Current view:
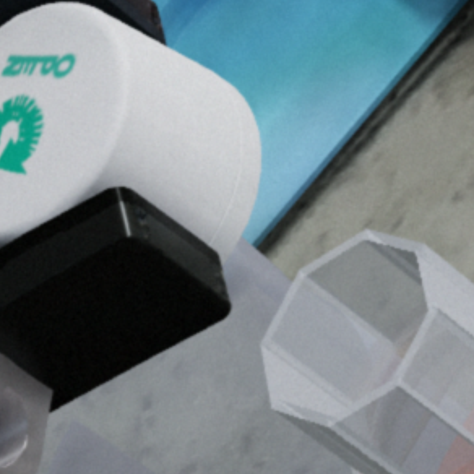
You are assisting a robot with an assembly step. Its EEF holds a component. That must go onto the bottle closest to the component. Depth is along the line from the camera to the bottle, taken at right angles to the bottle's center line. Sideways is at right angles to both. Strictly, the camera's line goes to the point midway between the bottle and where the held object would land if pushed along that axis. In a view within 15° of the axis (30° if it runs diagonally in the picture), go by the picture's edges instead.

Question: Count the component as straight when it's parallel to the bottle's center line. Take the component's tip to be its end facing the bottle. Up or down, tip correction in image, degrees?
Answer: Down 4°
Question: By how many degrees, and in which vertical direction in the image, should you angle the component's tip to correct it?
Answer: 4° down
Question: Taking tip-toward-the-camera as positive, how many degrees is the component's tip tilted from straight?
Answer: -5 degrees
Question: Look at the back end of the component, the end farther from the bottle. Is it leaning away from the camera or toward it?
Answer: Toward it
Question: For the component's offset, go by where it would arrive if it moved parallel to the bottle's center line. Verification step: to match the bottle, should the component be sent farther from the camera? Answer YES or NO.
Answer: NO
